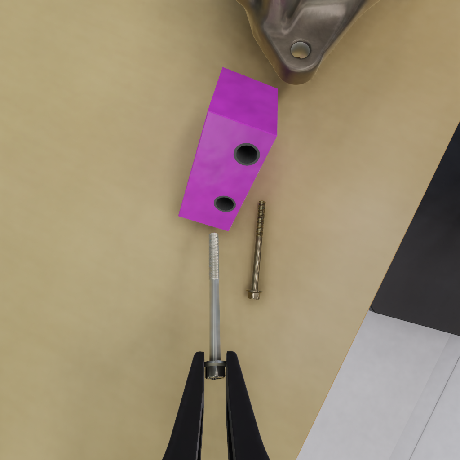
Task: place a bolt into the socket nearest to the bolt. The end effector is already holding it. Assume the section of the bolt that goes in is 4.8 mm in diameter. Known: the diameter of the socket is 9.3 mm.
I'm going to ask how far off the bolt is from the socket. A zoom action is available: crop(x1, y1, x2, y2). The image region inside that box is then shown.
crop(140, 150, 280, 290)
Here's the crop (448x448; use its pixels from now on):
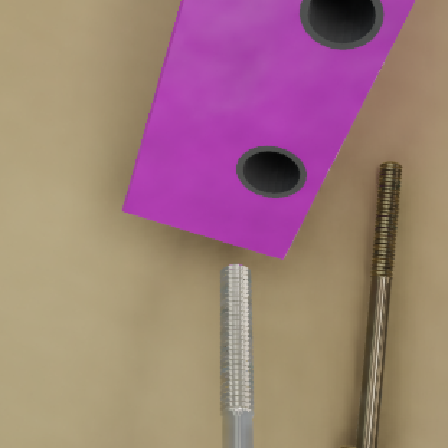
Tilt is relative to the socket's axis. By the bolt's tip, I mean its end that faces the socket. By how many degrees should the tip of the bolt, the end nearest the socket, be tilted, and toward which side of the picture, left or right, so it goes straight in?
10° to the right
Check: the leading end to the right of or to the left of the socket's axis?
left
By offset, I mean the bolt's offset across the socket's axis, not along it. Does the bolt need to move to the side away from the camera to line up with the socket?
No
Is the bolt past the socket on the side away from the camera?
Yes
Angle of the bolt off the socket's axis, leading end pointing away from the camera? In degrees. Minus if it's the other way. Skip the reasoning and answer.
-6
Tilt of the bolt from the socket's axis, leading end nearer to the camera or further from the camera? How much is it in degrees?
6° nearer
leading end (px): (235, 269)
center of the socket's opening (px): (271, 172)
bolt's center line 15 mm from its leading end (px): (236, 356)
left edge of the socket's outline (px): (242, 167)
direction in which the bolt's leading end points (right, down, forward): [-0.04, -0.83, 0.55]
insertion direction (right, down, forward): [0.11, -0.74, 0.66]
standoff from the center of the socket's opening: 18 mm
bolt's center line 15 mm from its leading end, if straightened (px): (219, 348)
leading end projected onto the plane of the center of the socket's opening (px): (251, 189)
